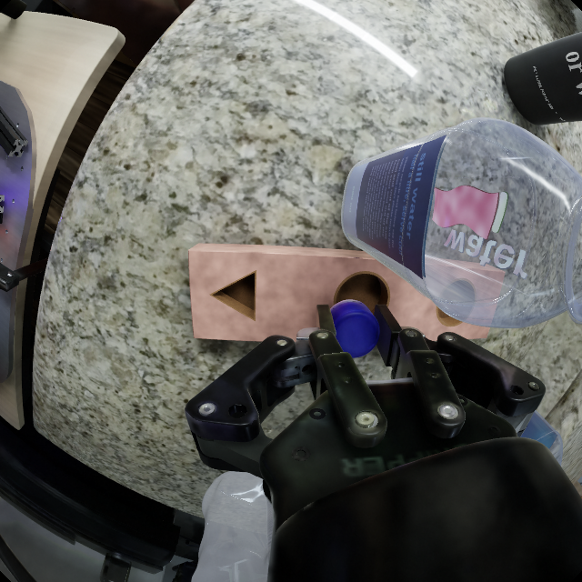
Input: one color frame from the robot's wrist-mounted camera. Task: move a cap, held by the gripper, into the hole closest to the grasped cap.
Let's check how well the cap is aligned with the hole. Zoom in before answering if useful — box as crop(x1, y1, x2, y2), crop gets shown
crop(270, 240, 430, 400)
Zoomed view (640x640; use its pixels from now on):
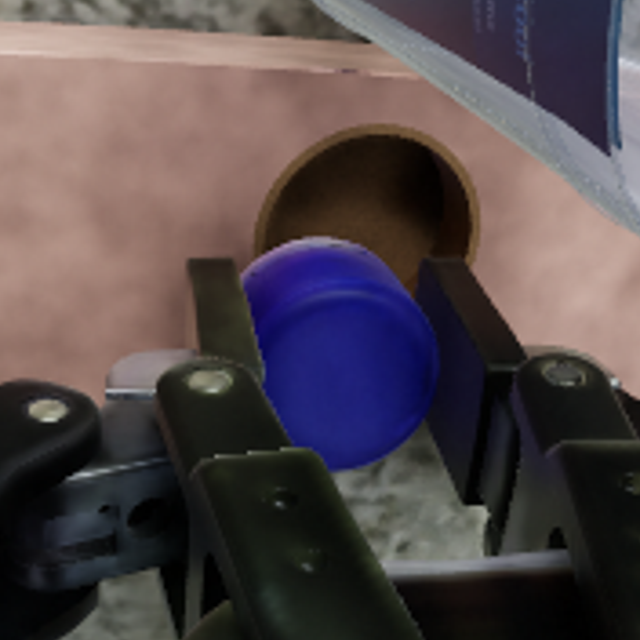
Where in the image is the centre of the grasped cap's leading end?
(314, 331)
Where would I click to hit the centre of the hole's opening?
(370, 240)
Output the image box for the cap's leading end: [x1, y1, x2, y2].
[217, 237, 408, 419]
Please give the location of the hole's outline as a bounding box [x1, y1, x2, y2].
[263, 134, 471, 340]
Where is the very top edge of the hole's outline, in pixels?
(379, 134)
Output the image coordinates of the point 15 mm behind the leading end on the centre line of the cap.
(333, 367)
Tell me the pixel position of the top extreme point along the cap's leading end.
(320, 236)
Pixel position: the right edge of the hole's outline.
(470, 237)
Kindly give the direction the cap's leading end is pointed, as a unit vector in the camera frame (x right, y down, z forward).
[0.01, -0.25, 0.97]
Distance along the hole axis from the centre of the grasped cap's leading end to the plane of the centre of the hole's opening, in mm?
9.5 mm
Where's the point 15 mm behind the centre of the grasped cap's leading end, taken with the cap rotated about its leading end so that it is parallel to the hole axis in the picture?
(339, 375)
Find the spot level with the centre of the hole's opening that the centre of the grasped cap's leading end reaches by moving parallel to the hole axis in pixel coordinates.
(299, 306)
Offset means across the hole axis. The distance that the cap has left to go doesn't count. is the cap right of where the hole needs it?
no
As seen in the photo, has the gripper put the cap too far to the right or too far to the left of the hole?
It has put it too far to the left.
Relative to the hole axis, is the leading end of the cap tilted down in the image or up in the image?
Down
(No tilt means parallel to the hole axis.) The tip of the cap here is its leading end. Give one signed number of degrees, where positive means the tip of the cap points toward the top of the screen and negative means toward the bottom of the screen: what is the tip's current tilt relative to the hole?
-5
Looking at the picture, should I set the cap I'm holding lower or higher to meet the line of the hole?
higher
